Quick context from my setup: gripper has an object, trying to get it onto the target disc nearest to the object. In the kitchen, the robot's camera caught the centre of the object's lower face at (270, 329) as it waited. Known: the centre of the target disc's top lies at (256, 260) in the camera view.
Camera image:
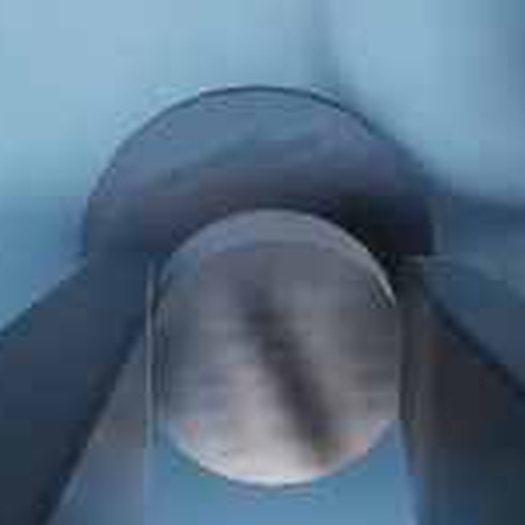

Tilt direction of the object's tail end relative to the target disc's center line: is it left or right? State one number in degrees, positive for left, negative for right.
0
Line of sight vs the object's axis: 26°
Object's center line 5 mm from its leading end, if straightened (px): (274, 360)
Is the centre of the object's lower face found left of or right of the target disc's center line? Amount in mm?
0.3 mm right
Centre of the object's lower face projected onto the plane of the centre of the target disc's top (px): (262, 279)
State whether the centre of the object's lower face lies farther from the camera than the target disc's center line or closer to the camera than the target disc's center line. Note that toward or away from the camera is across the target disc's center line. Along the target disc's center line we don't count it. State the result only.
Farther
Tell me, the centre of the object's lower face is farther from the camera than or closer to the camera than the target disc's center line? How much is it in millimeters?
1.8 mm farther
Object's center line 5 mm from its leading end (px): (275, 359)
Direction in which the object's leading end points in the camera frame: [0.01, -0.26, 0.97]
